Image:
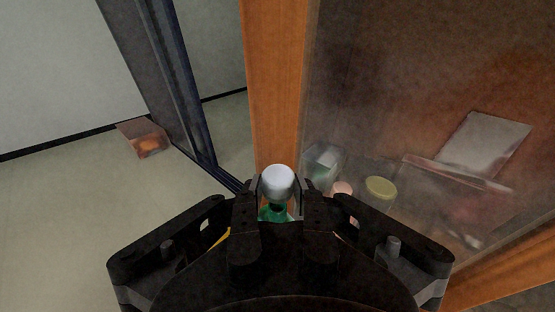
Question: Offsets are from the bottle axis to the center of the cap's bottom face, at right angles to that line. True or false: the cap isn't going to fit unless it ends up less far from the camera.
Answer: False
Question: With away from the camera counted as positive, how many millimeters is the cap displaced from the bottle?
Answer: -8.1 mm
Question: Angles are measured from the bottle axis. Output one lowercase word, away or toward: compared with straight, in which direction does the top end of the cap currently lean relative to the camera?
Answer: toward
